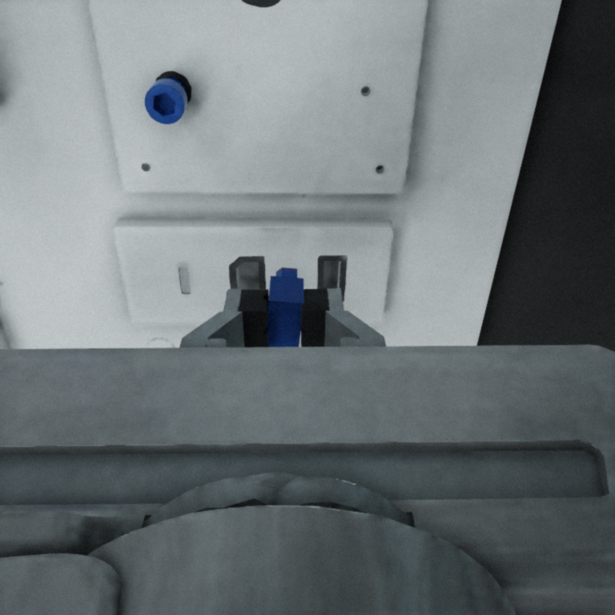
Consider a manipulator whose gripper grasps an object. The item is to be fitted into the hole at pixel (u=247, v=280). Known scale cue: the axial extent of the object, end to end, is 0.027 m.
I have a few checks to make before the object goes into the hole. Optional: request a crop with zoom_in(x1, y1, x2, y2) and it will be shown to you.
zoom_in(170, 130, 390, 350)
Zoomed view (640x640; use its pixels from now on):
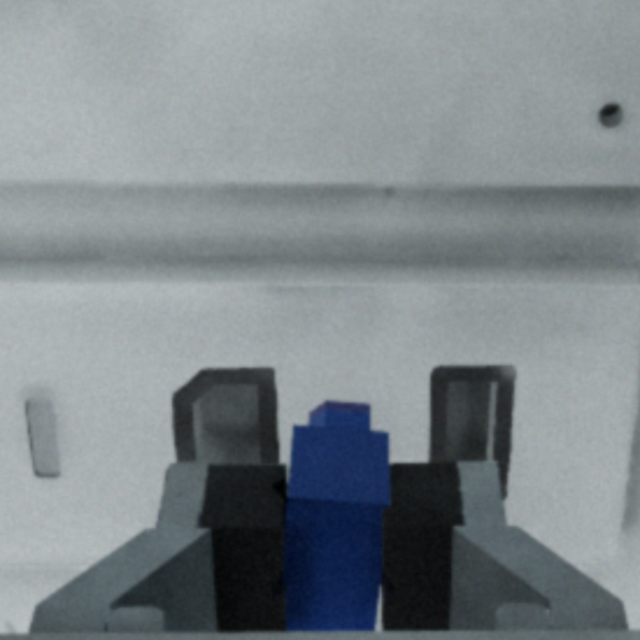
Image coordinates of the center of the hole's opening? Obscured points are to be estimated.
[226, 436]
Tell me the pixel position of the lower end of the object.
[335, 455]
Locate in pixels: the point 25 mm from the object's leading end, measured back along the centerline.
[332, 565]
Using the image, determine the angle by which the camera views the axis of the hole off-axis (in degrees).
32.9°
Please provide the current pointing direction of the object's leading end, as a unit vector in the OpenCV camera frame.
[-0.02, -0.56, 0.83]
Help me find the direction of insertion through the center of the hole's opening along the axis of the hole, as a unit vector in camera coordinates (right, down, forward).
[-0.02, -0.58, 0.81]
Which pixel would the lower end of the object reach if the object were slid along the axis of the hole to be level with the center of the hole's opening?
[336, 360]
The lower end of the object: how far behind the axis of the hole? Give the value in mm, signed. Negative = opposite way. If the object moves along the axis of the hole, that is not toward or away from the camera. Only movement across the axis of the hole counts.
-15
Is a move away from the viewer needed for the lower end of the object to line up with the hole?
Yes
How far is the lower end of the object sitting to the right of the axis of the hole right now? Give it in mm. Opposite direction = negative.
15
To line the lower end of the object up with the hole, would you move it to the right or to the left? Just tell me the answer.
Left
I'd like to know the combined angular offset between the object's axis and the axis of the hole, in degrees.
1.2°
